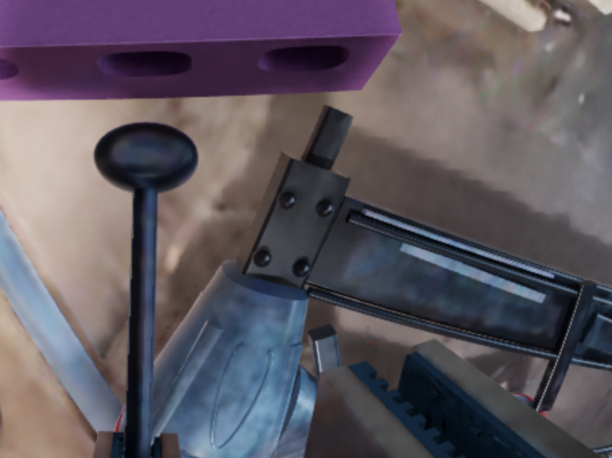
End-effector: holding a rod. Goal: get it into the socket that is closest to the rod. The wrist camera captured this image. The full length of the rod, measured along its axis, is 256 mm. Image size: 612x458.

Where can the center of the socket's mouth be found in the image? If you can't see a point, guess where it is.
x=145, y=64

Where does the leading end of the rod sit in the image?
x=146, y=126

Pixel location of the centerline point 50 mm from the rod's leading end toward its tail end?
x=142, y=255

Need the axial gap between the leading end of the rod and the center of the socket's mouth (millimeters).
32.0 mm

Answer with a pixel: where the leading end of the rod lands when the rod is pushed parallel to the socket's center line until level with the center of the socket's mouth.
x=146, y=51

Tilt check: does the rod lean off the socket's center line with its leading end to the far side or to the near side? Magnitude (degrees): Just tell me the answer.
Far side, 4°

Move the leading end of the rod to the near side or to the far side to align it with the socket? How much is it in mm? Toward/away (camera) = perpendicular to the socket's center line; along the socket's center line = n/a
Far side, 12.8 mm

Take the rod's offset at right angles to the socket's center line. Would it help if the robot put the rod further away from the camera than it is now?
Yes

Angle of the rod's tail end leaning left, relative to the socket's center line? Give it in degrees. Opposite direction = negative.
1

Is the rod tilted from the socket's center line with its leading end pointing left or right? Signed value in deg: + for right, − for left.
1
